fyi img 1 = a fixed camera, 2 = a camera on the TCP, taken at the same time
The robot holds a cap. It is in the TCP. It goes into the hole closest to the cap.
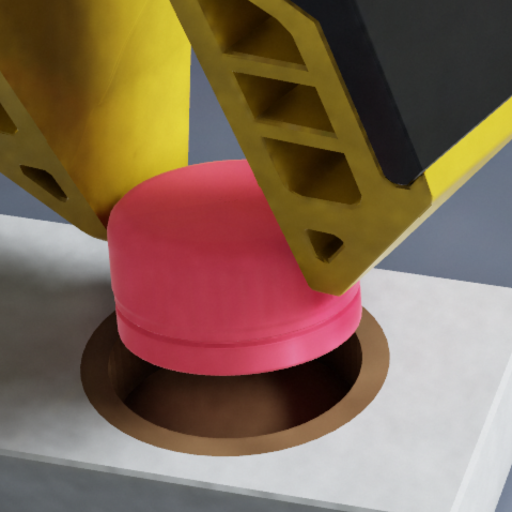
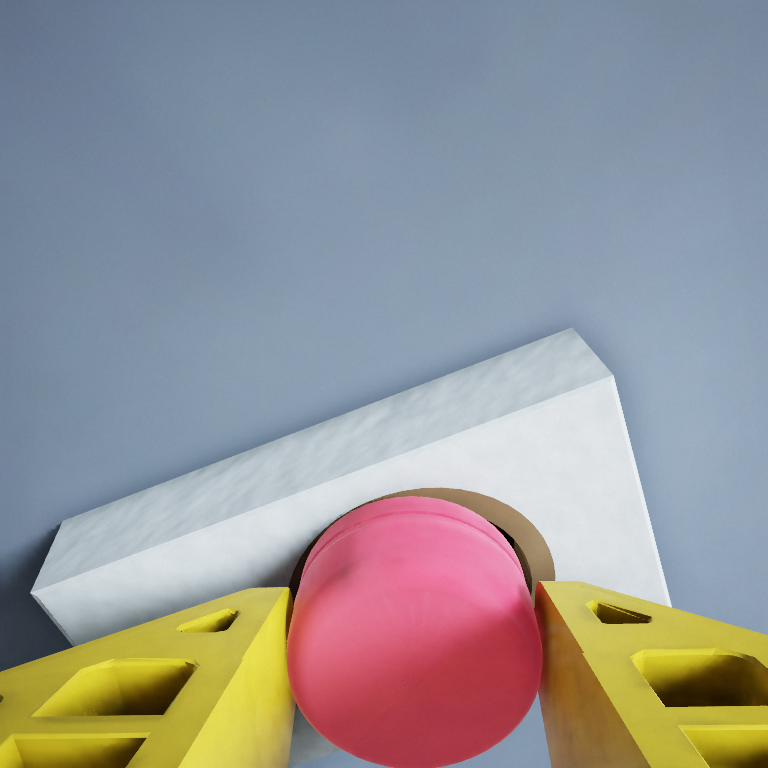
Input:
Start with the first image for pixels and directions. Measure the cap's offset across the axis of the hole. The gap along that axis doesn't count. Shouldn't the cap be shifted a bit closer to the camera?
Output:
Yes
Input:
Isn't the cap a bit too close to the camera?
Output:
No
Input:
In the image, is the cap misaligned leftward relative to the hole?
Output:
No
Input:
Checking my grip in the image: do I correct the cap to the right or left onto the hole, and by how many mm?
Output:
Left, 1 mm
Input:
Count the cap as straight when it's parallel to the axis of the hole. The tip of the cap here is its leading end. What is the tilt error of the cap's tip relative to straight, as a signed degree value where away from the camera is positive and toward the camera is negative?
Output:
-10°
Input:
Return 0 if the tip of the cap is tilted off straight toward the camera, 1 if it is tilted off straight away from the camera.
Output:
0
